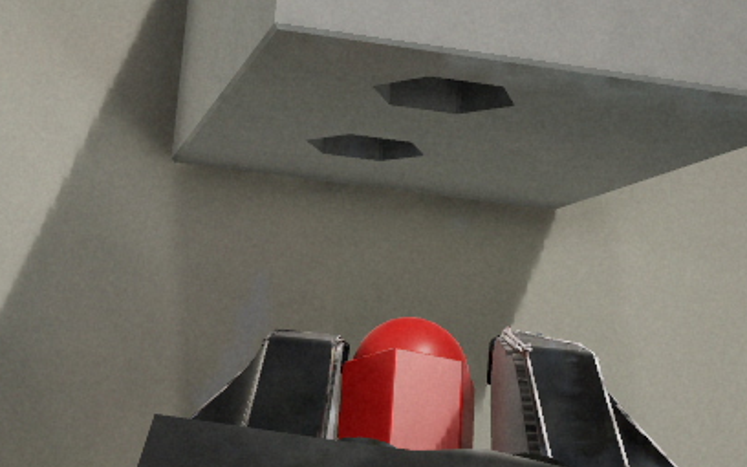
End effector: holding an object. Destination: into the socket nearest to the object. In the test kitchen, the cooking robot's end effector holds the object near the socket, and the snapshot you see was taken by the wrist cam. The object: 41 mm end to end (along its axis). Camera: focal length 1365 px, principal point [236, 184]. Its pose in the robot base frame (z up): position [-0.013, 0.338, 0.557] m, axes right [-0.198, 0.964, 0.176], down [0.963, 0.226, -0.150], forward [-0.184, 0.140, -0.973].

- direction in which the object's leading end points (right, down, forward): [0.12, -0.86, 0.50]
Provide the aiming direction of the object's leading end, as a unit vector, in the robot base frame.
[-0.94, -0.01, -0.33]
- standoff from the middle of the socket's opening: 30.2 mm
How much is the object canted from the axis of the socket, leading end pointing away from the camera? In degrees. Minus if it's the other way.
20.1
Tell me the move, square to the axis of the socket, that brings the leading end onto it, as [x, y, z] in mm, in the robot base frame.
[-0.5, 4.7, -8.7]
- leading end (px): [412, 322]
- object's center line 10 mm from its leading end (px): [407, 401]
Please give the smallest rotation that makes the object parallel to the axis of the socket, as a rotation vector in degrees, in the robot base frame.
[-2, 19, 5]
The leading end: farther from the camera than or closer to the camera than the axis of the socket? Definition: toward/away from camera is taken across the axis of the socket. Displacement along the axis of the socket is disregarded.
closer
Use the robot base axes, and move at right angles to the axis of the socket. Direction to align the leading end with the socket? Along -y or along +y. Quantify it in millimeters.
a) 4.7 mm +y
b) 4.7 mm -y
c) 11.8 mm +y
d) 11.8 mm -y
a
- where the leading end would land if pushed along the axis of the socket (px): [430, 75]
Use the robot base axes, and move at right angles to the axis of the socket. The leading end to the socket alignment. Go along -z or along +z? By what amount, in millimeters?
8.7 mm -z
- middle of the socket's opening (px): [444, 96]
